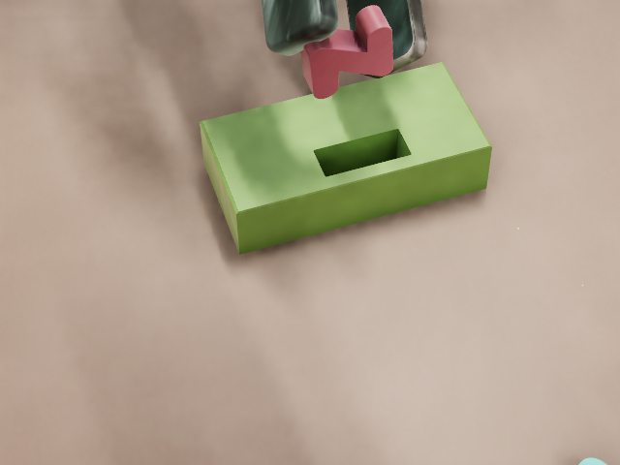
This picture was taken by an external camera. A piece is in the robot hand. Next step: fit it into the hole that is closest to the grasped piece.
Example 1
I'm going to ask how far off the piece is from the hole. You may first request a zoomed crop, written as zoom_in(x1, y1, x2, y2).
zoom_in(200, 0, 450, 250)
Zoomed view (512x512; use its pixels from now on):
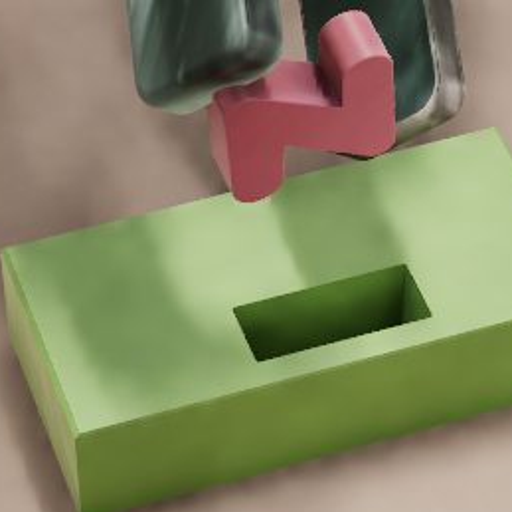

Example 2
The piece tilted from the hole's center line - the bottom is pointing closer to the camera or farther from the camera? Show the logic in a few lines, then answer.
Bottom at [304, 158]
20 mm back along its center line: [298, 66]
If it were straight, that would be at [306, 48]
The difference has a component of 16.6 px closer to the camera
At about 5.17 px/mm, that's 16.6 / 5.17 = 3.2 mm
Its top leans asin(3.2 / 20) = 9° that way, so its bottom points farther from the camera
So: farther

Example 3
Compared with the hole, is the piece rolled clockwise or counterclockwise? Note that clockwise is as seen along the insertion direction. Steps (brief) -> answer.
Across its bottom, its midline runs from [228, 186] to [380, 131]
Matched to the hole, that would run from [226, 183] to [381, 134]
So it's rolled about 3° counterclockwise
So: counterclockwise

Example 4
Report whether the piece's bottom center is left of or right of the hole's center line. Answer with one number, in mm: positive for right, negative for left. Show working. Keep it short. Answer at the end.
Bottom at [304, 158], hole at [332, 312]
Gap along the axis ≈ 24.8 mm
Pushed straight in, it lands at [302, 283]
Its miss has a component of 30.5 px left
Scale that way ≈ 6.95 px/mm
Offset = 30.5 / 6.95 = 4.4 mm
So: -4.4

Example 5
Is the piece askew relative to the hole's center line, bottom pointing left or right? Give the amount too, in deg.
3° right

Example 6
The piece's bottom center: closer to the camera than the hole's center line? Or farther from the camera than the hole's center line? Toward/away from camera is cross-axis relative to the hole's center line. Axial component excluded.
farther

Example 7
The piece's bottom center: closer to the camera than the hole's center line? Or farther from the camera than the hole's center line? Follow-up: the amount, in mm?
5.5 mm farther

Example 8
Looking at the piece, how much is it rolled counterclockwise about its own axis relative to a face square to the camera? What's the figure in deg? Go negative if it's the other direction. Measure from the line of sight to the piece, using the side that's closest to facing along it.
+19

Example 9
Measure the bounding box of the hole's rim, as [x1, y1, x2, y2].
[231, 263, 433, 362]

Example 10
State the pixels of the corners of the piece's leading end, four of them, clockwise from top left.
[217, 163], [368, 109], [391, 154], [239, 209]
